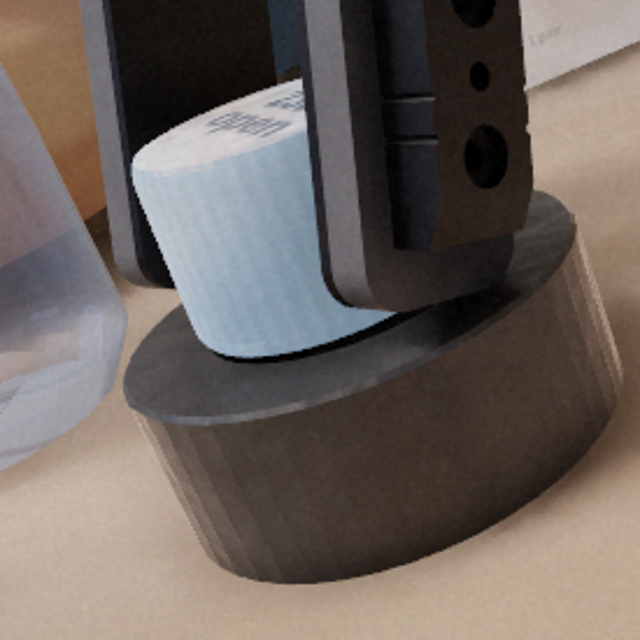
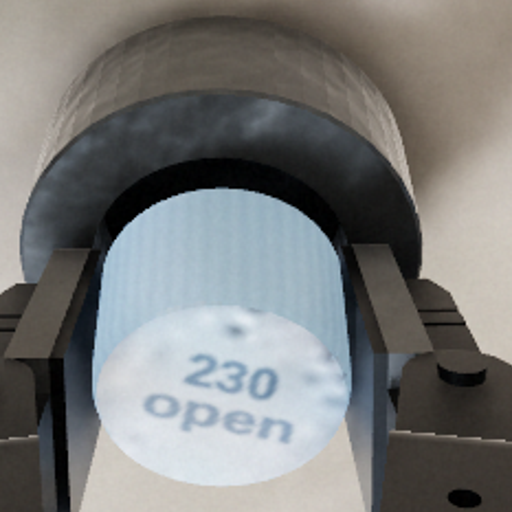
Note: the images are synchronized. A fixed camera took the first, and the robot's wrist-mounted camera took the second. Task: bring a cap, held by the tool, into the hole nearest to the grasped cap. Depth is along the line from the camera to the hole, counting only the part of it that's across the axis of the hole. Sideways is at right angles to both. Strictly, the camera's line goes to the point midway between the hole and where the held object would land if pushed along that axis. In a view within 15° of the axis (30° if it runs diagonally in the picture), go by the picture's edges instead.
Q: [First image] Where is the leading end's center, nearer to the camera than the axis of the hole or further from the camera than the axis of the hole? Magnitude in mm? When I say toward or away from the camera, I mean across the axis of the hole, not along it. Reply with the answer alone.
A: Nearer, 1.5 mm

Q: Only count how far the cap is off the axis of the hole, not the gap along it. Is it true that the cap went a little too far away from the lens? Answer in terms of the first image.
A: No

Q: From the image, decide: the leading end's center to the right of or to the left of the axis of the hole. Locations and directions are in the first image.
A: Left
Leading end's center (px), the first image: (337, 282)
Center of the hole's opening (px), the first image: (353, 282)
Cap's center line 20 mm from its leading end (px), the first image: (276, 131)
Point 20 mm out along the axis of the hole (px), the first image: (292, 133)
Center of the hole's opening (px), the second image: (220, 264)
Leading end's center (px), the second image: (222, 282)
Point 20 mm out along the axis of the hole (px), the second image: (217, 366)
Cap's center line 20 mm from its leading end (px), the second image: (221, 387)
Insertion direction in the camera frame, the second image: [0.02, -0.49, 0.87]
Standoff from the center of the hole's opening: 1.3 mm
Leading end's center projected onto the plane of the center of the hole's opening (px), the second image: (222, 276)
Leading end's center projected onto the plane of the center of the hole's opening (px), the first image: (341, 291)

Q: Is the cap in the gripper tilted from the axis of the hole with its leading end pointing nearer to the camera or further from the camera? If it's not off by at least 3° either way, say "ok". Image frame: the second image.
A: ok

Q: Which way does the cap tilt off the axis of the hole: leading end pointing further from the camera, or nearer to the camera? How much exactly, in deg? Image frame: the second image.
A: 0°

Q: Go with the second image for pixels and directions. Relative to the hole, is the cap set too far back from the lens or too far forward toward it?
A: Too far back from the lens, 2.2 mm.
